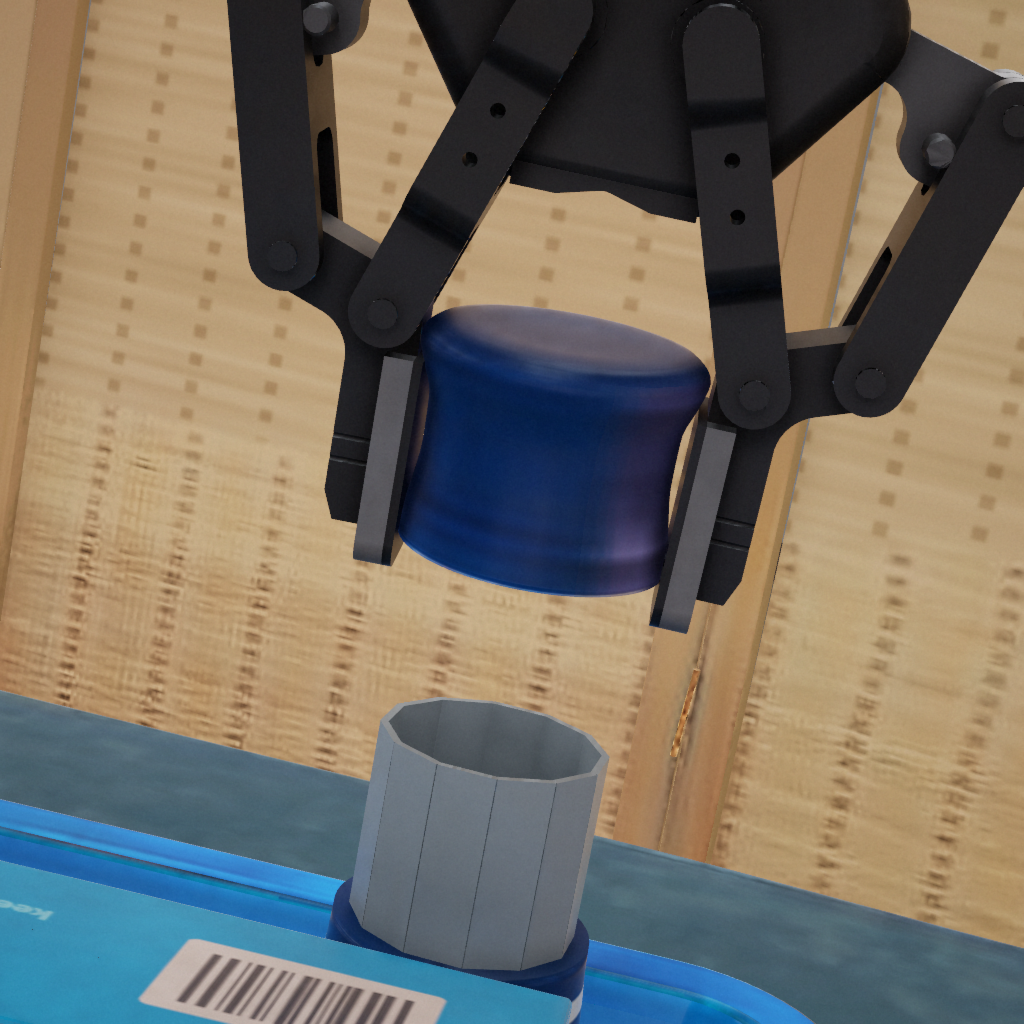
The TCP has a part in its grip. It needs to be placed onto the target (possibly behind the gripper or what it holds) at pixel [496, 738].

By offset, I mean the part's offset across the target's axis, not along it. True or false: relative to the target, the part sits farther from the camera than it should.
True

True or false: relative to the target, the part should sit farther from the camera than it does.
False

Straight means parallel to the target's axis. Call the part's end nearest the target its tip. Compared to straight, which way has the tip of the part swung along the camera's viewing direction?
Away from the camera
